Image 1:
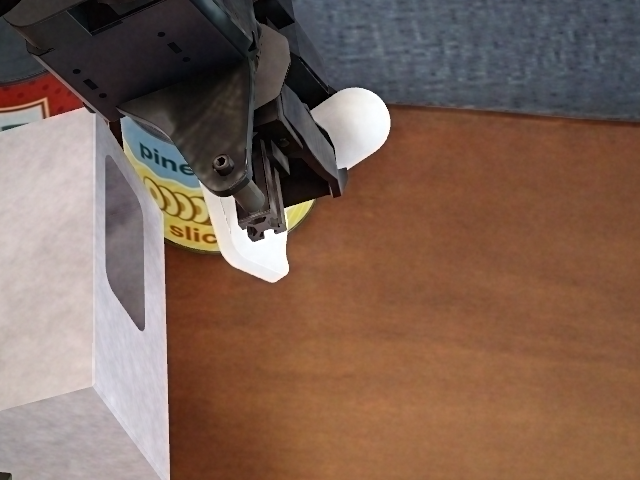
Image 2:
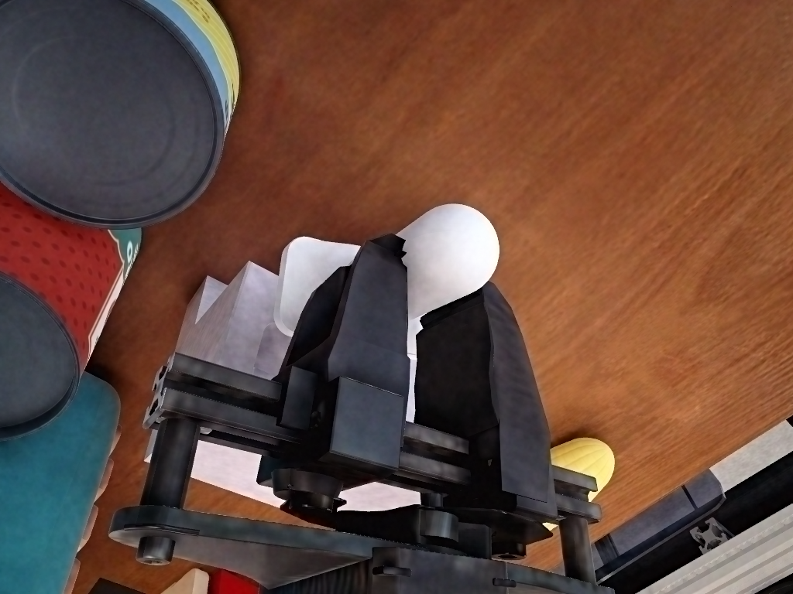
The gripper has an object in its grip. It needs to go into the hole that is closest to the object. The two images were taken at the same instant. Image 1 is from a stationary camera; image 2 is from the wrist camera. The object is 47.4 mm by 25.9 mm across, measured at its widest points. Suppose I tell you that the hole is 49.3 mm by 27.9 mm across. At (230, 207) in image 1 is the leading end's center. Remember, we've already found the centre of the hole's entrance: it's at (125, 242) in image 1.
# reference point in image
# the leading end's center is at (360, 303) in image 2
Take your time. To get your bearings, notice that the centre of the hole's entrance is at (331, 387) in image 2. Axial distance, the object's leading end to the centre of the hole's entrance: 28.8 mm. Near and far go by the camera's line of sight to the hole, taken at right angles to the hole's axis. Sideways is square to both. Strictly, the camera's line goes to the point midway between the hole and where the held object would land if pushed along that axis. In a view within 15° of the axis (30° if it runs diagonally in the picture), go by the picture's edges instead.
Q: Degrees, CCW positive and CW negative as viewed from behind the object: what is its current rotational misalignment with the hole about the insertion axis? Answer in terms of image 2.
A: 13°

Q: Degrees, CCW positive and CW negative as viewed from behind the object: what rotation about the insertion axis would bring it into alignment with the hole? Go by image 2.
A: -13°

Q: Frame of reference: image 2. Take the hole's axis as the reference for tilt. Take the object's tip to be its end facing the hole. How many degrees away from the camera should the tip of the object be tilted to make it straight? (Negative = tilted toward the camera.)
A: -20°

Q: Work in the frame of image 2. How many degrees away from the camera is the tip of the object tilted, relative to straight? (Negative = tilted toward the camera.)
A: 20°

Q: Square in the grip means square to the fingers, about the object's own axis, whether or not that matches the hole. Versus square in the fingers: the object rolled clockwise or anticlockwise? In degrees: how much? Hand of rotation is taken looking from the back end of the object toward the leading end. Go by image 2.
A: Anticlockwise, 8°
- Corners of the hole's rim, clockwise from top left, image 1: (105, 146), (143, 206), (145, 339), (105, 281)
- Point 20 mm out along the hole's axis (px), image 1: (191, 223)
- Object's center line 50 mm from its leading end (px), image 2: (464, 248)
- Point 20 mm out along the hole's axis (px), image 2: (369, 358)
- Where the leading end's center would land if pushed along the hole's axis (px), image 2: (307, 349)
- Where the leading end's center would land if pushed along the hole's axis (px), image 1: (136, 233)
